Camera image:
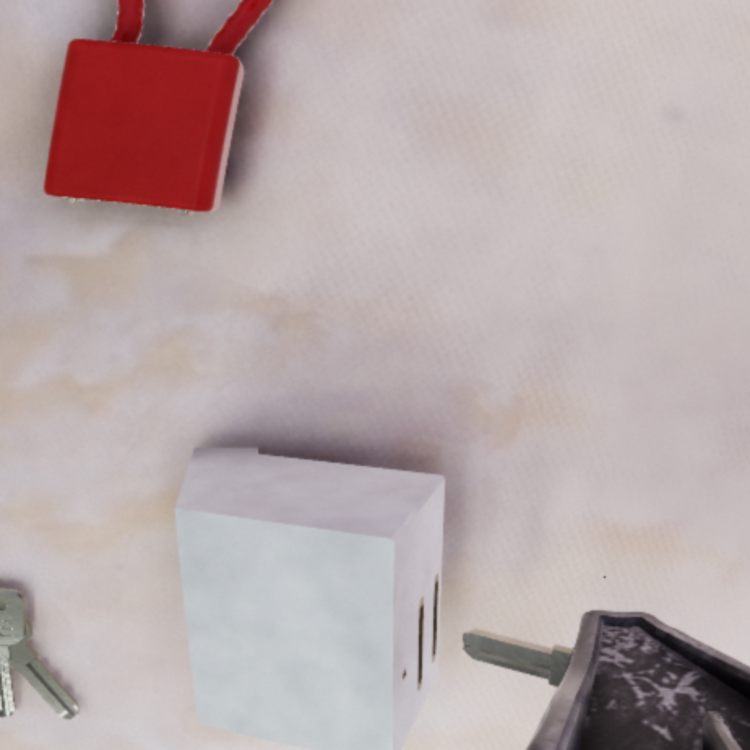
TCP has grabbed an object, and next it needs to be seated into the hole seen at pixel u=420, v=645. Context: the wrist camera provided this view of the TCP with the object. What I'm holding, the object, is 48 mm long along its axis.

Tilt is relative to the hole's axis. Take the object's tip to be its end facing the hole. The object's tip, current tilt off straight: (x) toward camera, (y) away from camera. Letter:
y
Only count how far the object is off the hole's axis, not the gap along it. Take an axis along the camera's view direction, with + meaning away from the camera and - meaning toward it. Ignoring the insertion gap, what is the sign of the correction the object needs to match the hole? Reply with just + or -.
+
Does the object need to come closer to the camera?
No.
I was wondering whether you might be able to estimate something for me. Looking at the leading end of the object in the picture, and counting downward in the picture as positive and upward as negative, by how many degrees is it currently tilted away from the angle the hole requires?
-6°
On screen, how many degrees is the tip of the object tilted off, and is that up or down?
6°, up
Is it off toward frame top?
Yes
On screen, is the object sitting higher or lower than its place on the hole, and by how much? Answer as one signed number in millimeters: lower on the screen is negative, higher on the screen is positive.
+2 mm
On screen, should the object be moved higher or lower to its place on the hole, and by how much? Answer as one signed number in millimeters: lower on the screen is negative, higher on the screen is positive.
-2 mm
